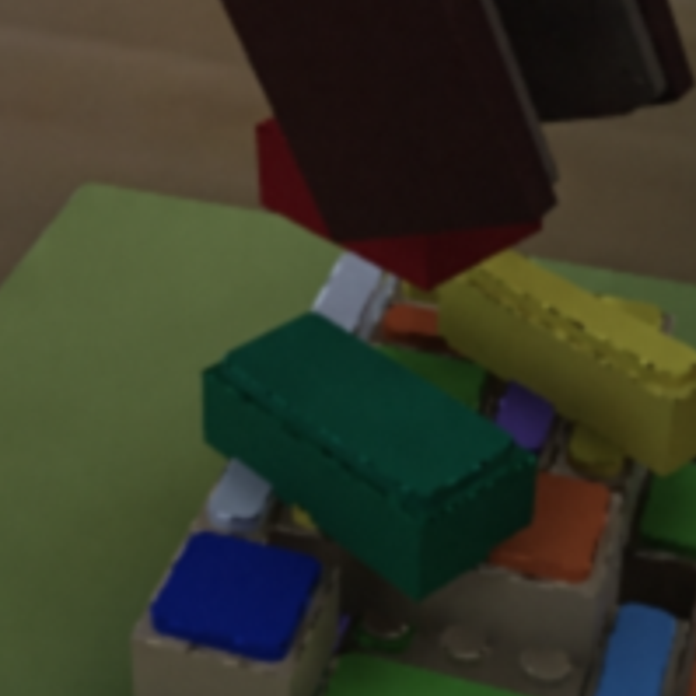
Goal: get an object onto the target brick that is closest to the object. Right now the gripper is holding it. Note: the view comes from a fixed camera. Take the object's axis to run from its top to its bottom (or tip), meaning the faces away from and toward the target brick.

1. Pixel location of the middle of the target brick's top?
(363, 396)

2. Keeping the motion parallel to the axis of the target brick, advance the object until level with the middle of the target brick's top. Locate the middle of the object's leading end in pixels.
(393, 328)

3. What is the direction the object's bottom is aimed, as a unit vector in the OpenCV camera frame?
[0.12, 0.86, 0.49]

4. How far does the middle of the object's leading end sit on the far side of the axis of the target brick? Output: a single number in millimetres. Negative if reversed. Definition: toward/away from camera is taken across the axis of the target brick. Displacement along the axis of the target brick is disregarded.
12.0

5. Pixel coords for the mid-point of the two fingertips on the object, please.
(510, 155)

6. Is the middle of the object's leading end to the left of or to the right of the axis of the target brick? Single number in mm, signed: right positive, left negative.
2.8

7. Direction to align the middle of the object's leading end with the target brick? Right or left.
Left

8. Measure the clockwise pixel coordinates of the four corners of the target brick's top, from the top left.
(214, 356), (313, 306), (525, 439), (421, 500)

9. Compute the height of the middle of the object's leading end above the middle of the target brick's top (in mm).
13.7

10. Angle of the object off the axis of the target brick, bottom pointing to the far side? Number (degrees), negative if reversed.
-1
